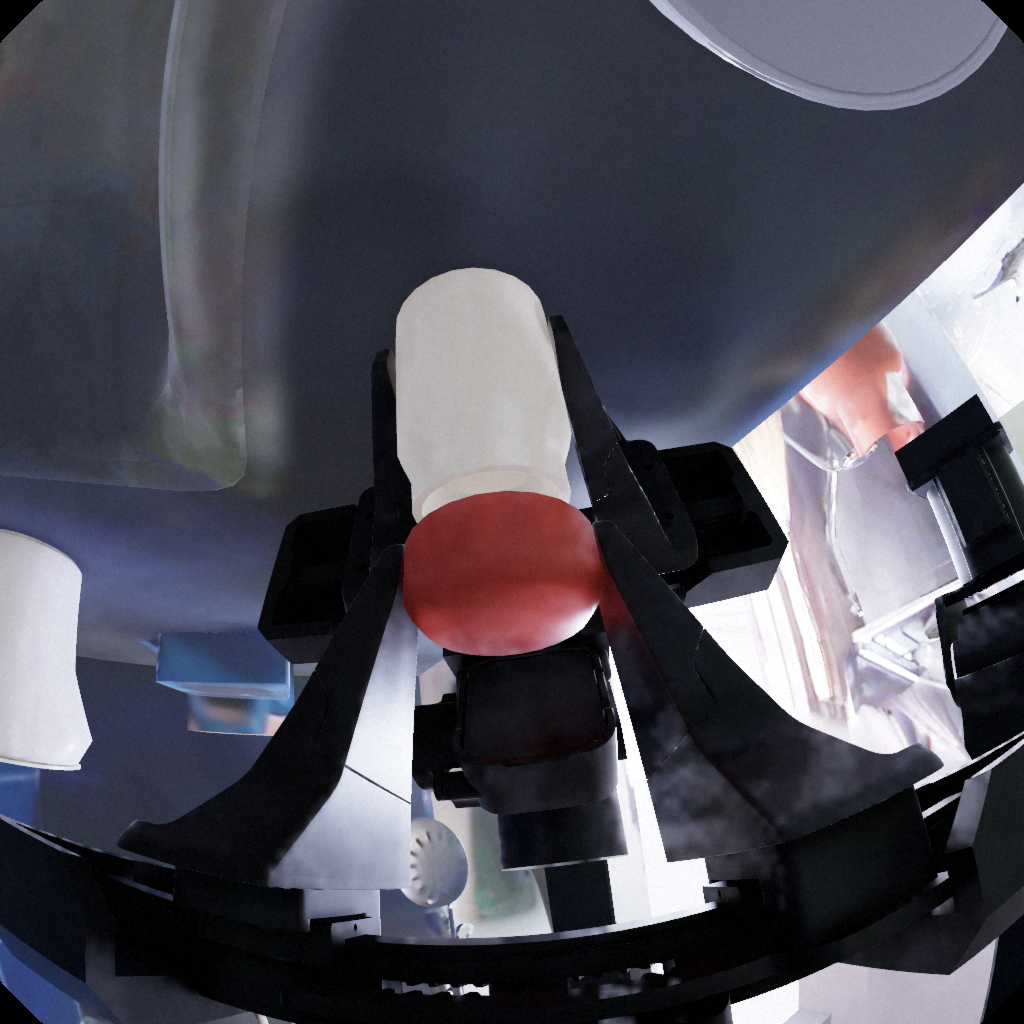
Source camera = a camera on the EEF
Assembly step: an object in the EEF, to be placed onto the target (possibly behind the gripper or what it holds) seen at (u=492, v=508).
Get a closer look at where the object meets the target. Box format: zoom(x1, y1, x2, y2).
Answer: zoom(350, 410, 680, 740)
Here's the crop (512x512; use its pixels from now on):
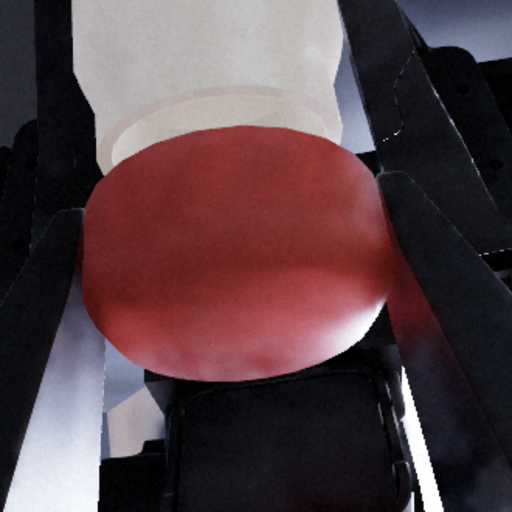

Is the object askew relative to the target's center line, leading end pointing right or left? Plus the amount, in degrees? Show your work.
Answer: Leading end at [233, 223]
10 mm back along its center line: [239, 285]
If it were straight, that would be at [241, 291]
The difference has a component of 1.5 px left
At about 7.42 px/mm, that's 1.5 / 7.42 = 0.2 mm
Its tail end leans asin(0.2 / 10) = 1° that way, so its leading end points right
Final answer: 1° right

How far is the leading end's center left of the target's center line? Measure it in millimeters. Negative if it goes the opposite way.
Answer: -0.5

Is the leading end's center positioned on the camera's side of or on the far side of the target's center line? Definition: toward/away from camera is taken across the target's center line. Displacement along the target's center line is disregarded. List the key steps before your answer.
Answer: Leading end at [233, 223], target at [220, 152]
Gap along the axis ≈ 8.0 mm
Pushed straight on, it lands at [226, 172]
Its miss has a component of 20.6 px away from the camera
Scale that way ≈ 3.11 px/mm
Offset = 20.6 / 3.11 = 6.6 mm
Final answer: far side

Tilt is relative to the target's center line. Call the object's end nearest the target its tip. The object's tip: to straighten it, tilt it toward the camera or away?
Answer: Toward, by 12°.

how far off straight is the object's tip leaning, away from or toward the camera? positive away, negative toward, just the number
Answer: +12°
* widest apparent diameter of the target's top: 246 px
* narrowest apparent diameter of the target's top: 112 px
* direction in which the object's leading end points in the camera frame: [-0.10, -0.78, 0.62]
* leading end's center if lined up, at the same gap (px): [227, 206]
